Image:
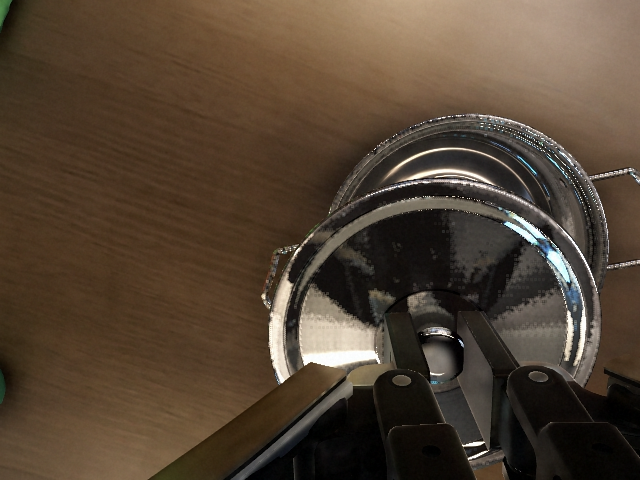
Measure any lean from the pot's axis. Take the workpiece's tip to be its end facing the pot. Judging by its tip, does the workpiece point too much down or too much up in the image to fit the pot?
up
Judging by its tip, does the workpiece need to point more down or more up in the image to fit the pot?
down
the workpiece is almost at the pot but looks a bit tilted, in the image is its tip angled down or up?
its tip is angled up.
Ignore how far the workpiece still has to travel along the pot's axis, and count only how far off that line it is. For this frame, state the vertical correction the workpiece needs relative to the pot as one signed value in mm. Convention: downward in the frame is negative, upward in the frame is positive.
+16.7 mm
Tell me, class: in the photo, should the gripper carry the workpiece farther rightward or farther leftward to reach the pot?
It should carry it farther rightward.
